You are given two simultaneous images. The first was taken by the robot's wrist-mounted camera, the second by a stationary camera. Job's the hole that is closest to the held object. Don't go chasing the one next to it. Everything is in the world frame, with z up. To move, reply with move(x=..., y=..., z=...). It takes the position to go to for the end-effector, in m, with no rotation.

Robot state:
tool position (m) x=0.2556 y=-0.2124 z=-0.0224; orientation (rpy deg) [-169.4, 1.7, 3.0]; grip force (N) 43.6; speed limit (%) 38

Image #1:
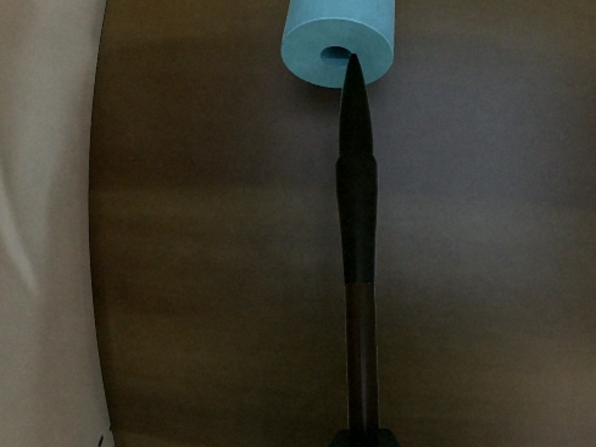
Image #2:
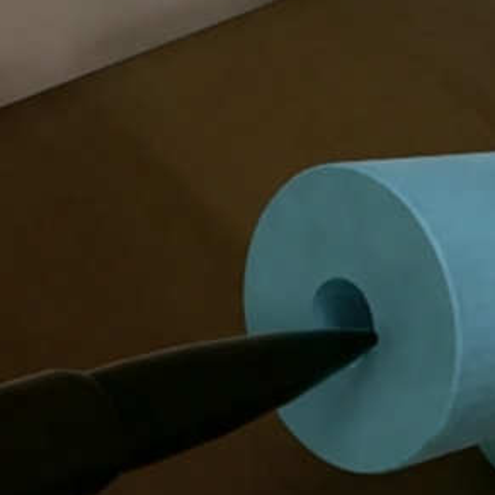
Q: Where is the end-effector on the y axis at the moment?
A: -0.2124
